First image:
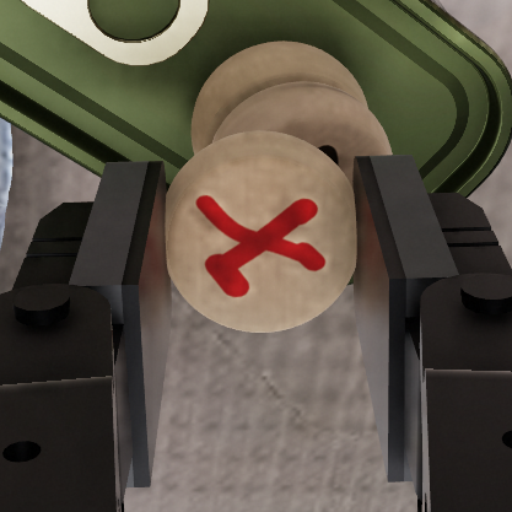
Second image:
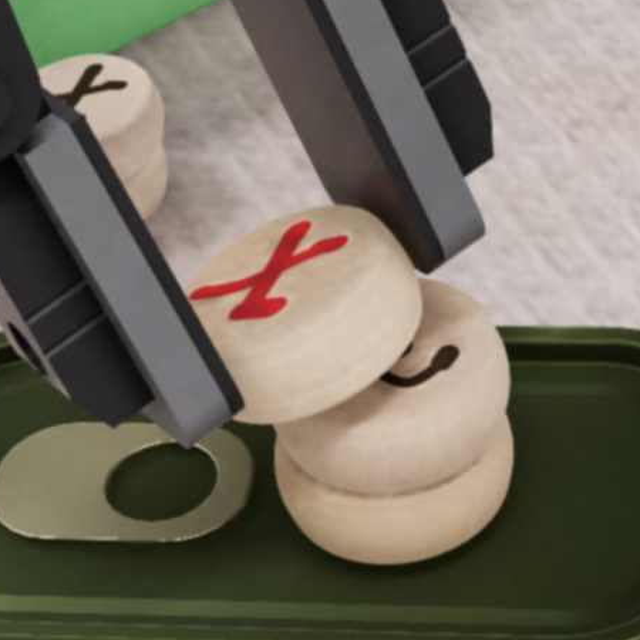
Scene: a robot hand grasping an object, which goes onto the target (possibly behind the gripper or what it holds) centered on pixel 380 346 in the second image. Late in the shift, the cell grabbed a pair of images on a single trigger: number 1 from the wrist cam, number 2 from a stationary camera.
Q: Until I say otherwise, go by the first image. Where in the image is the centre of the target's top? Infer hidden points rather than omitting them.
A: [308, 195]
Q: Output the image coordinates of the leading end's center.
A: [260, 216]
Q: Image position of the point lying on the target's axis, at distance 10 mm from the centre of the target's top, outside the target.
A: [325, 241]
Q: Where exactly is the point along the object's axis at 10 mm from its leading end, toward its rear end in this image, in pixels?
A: [261, 247]
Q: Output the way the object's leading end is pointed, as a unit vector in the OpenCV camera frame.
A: [0.00, -0.29, 0.96]
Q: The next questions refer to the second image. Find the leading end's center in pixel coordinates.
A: [318, 352]
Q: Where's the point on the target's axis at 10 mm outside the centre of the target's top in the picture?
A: [366, 271]
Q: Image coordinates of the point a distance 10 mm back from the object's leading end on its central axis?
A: [276, 274]
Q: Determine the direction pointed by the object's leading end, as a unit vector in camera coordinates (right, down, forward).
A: [0.42, 0.76, 0.50]
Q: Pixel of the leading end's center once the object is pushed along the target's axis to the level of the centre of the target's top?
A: [323, 376]
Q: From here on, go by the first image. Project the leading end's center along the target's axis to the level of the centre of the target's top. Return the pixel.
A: [255, 200]
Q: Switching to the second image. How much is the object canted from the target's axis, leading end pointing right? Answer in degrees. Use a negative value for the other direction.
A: 15
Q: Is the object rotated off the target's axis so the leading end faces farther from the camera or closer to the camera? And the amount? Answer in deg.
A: 10 degrees closer
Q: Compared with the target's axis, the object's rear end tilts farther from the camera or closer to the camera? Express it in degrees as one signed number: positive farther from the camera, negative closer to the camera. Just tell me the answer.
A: 10
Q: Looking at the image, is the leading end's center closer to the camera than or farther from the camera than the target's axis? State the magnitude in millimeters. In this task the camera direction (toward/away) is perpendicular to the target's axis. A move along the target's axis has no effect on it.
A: 3 mm closer
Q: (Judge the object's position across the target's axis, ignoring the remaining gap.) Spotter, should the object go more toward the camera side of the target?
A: No
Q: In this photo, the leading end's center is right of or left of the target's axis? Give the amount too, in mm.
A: 6 mm left
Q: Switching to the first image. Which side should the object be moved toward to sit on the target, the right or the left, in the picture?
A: right
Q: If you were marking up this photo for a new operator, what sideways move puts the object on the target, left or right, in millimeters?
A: Right, 7 mm
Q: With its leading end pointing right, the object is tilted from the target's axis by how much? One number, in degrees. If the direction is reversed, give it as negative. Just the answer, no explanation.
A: 5
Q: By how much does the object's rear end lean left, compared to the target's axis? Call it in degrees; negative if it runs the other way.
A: 5
